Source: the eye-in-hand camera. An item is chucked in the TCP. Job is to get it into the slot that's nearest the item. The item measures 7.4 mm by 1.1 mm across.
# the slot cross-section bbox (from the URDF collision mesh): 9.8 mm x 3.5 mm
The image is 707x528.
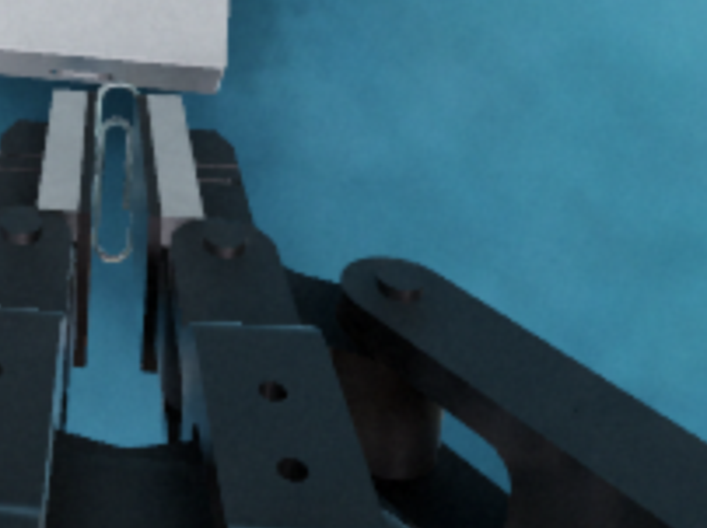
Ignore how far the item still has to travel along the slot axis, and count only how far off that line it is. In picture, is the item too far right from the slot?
Yes

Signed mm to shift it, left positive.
6.3 mm
